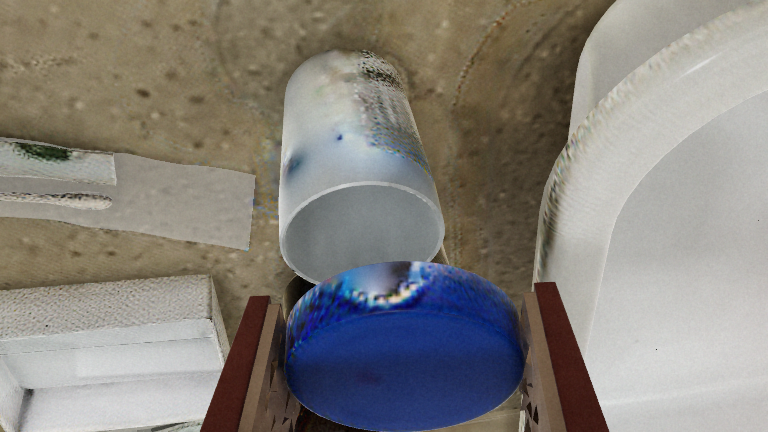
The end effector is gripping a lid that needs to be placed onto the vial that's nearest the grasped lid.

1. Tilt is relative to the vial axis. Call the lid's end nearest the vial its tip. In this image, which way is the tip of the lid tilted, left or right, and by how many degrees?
Right, 6 degrees
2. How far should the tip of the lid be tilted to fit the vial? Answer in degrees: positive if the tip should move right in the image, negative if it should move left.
-6°
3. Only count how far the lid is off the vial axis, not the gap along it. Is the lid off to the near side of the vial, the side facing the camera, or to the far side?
near
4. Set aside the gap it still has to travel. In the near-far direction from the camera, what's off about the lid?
It's too near the camera.
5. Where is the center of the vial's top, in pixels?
(363, 241)
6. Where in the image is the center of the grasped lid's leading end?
(402, 331)
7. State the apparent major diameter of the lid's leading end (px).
232
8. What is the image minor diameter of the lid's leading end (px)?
129
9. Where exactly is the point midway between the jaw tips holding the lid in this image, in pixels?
(405, 344)
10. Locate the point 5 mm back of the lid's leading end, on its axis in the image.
(403, 356)
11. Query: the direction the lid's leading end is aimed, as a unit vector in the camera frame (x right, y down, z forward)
[-0.01, -0.74, 0.67]
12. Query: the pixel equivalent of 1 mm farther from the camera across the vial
3.0
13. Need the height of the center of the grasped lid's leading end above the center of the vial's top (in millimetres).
34.4
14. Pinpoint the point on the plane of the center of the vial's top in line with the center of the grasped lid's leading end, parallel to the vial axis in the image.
(380, 190)
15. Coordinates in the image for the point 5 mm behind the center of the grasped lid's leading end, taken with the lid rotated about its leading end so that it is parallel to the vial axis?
(406, 356)
